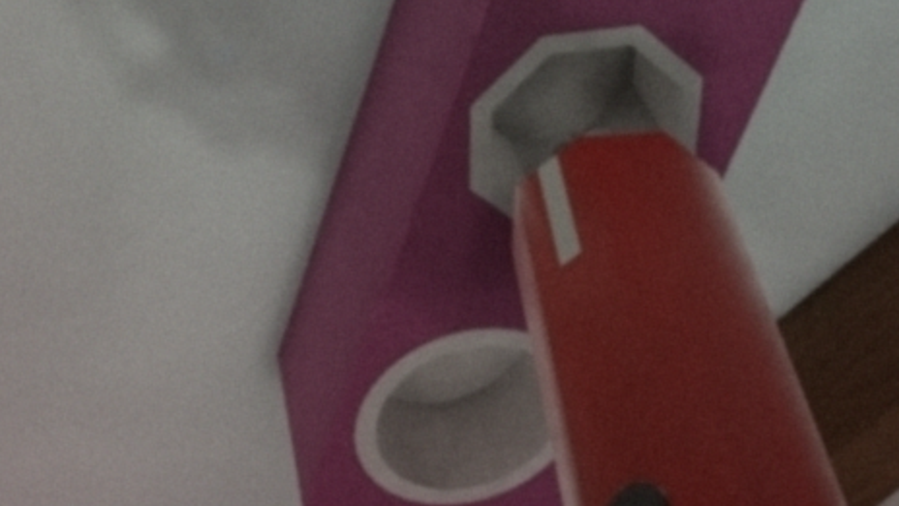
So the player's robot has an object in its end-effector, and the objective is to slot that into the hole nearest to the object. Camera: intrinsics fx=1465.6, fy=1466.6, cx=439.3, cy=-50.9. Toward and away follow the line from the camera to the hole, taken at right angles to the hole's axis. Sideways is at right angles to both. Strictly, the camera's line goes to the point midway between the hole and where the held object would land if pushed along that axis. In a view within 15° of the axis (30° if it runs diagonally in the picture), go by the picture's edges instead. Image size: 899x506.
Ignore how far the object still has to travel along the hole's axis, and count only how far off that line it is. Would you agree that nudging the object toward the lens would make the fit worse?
No

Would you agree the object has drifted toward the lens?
No

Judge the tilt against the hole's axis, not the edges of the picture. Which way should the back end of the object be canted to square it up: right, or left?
It should be canted right.

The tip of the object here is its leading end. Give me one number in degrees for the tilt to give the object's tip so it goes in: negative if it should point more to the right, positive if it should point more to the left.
+8.1°

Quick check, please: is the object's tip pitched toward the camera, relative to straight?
Yes
